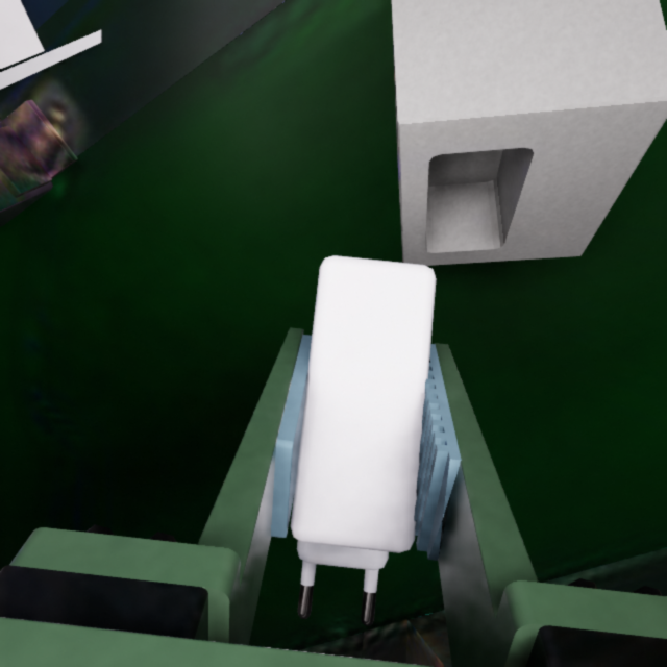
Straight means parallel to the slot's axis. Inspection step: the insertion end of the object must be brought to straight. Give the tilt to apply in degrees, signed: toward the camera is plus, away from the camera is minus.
-8°
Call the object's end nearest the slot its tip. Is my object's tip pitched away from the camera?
No.
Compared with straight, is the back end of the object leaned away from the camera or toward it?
Away from the camera
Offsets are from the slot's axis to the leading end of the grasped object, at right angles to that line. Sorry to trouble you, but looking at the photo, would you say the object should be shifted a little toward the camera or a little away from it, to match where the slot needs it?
away
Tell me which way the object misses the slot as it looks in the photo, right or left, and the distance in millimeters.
Left, 30 millimeters
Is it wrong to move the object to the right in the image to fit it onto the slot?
No
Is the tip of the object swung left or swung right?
It's swung right.
